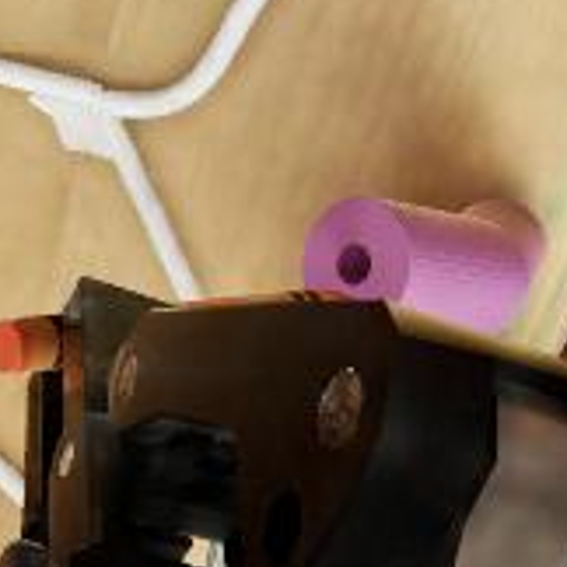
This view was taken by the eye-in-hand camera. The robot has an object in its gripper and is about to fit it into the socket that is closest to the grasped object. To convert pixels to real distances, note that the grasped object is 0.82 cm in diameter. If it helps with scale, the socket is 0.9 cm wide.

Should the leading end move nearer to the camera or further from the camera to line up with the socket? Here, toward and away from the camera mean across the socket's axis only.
Further
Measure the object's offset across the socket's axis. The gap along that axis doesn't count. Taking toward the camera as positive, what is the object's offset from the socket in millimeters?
4.2 mm
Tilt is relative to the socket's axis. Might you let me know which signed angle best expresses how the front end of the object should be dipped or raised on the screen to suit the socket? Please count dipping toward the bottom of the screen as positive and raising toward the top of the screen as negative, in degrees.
+6°
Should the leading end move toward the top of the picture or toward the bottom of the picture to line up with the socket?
Up
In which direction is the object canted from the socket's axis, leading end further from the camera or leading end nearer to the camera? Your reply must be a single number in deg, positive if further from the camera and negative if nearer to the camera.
+3
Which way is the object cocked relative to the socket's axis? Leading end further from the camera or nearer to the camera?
Further
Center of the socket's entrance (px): (353, 264)
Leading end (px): (355, 305)
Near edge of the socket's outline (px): (370, 266)
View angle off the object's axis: 35°
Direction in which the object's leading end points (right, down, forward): [0.64, -0.03, 0.77]
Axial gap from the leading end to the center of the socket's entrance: 0.36 cm
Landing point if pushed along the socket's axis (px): (365, 306)
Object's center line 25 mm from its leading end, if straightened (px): (274, 298)
